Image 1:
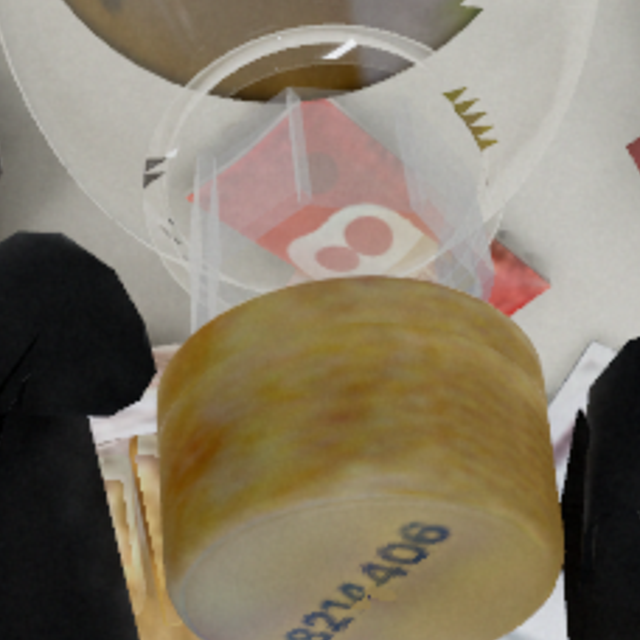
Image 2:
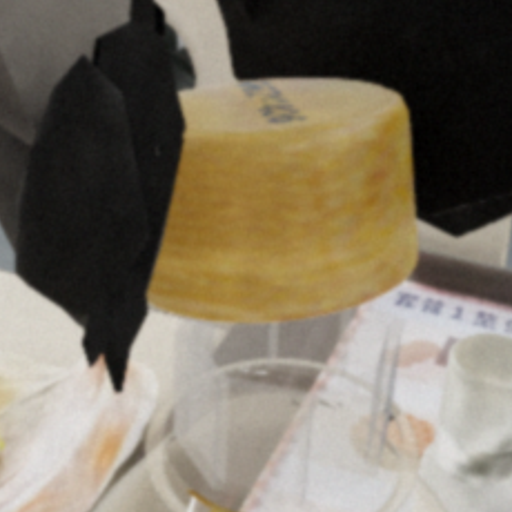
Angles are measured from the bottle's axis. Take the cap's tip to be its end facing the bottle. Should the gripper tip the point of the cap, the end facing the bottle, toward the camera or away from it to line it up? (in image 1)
Away from it
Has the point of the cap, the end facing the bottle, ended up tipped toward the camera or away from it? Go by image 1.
Toward the camera
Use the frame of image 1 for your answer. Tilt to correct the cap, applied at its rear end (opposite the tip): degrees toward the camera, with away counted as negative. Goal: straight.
13°
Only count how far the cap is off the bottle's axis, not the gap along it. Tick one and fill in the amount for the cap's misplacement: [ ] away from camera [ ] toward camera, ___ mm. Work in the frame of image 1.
Away from camera, 3.1 mm
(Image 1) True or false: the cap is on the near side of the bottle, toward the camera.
False
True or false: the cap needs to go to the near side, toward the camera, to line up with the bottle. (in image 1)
True
